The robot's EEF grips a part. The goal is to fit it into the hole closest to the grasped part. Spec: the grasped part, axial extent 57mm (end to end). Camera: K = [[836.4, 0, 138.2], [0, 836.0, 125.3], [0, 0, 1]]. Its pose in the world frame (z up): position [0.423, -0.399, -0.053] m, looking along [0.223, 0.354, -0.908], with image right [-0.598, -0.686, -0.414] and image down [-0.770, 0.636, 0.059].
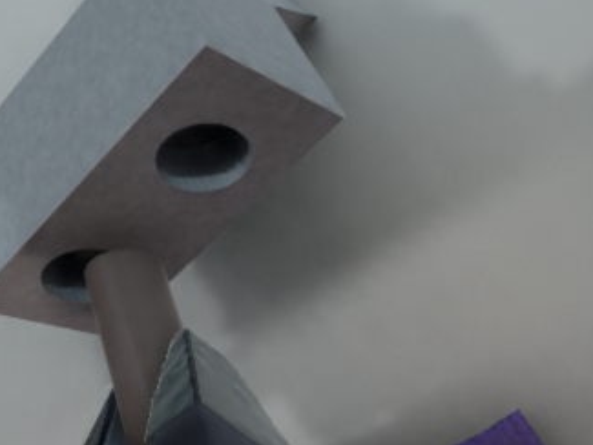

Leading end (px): (124, 270)
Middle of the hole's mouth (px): (88, 276)
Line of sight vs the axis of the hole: 55°
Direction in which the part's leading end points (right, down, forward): [-0.25, -0.67, 0.69]
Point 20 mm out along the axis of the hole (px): (114, 370)
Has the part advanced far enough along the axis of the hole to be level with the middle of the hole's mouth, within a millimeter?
No
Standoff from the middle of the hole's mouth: 6.0 mm
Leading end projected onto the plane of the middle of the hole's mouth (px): (115, 244)
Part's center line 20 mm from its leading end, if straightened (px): (156, 369)
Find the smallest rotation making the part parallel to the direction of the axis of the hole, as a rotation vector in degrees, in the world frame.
[0, -1, 0]
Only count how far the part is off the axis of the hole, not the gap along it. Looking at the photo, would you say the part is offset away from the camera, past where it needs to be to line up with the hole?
No
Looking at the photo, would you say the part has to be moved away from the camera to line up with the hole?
Yes
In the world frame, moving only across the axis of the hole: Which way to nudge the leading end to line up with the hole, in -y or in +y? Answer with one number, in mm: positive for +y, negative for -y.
9.4
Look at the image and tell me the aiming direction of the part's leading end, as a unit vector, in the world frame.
[0.82, -0.01, -0.57]
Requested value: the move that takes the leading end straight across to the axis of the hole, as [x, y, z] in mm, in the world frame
[-0.9, 9.4, -1.4]
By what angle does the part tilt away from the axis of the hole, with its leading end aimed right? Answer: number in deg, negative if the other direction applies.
1
